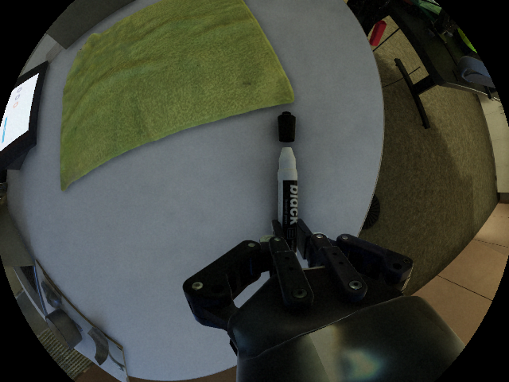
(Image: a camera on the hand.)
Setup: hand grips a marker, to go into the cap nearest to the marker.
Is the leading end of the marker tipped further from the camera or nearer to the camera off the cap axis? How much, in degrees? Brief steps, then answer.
If it were straight, the marker would be seen about 76° from end-on
It's seen about 78° from end-on
Its back end leans 78 - 76 = 2° further from the camera, so its leading end points nearer to the camera
Answer: Nearer, 2°
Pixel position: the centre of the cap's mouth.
(286, 140)
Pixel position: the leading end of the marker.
(286, 148)
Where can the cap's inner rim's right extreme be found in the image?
(294, 140)
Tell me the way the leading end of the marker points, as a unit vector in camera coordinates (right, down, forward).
[-0.01, -1.00, -0.02]
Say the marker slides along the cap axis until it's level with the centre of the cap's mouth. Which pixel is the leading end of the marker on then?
(286, 137)
